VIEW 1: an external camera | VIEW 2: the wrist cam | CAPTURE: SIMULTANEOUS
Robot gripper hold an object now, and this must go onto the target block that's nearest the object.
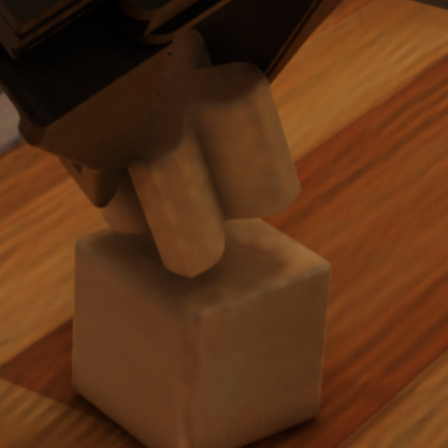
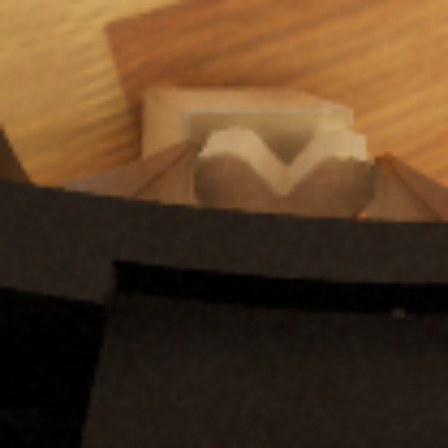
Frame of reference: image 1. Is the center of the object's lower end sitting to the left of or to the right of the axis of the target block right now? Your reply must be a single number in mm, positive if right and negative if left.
-0.3
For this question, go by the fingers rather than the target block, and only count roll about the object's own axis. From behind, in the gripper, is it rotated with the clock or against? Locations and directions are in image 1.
against
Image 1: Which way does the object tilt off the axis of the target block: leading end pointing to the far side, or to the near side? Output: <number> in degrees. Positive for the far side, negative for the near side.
14
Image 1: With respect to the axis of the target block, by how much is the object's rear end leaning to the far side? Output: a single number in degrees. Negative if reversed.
-14
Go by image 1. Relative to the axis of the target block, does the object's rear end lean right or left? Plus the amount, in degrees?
Left, 17°
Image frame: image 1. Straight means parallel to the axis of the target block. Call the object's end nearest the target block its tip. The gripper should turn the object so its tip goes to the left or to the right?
So the tip goes to the left.
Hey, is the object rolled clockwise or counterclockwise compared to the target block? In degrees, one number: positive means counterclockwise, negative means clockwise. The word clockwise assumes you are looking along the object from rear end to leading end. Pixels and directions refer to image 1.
0
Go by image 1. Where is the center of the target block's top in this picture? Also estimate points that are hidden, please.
[202, 247]
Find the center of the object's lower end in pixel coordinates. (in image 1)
[202, 206]
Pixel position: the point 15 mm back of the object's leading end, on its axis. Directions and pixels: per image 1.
[178, 137]
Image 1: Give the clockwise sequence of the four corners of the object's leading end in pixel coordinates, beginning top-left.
[94, 221], [213, 131], [314, 191], [190, 287]
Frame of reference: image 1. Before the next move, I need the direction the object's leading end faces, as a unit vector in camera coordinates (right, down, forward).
[0.32, 0.69, 0.65]
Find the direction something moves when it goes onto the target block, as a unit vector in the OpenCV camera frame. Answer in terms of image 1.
[0.01, 0.86, 0.52]
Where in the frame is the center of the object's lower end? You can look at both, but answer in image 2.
[285, 203]
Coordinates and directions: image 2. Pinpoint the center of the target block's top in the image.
[270, 195]
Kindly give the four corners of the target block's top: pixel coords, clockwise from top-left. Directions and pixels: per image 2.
[185, 110], [354, 106], [350, 272], [182, 284]
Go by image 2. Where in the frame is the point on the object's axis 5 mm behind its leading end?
[284, 209]
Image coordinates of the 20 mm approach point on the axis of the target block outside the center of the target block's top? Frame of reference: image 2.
[315, 221]
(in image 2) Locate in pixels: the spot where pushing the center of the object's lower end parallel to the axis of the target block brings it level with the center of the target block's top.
[269, 194]
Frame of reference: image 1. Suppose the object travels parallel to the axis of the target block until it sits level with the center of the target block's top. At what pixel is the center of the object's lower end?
[200, 247]
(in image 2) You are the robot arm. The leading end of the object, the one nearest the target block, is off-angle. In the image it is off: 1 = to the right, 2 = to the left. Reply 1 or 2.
1
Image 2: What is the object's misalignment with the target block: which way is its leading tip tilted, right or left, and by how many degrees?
Right, 22 degrees
